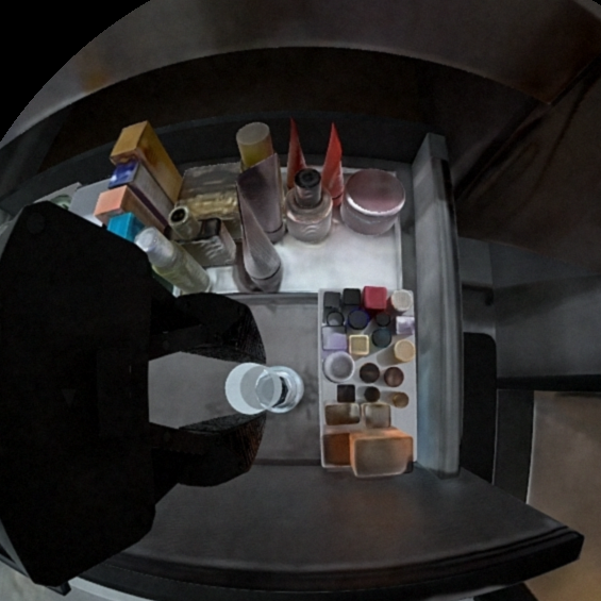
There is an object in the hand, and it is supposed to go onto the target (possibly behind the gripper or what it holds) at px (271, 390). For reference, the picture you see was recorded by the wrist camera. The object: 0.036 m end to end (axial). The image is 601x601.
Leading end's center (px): (260, 387)
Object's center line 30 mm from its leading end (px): (251, 388)
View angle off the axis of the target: 9 deg
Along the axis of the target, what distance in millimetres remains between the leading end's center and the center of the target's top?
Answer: Hard to tell when looking along the axis: probably 0 to 21 mm. A look from the side would settle it.
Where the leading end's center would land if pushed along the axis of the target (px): (263, 387)
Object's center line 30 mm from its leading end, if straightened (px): (251, 388)
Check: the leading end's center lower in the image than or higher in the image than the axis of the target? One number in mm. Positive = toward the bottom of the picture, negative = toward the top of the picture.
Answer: -2.3
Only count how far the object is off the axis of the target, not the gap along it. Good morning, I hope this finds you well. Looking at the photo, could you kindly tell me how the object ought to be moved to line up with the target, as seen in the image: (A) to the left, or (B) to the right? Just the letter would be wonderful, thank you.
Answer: B
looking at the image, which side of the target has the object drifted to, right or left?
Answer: left
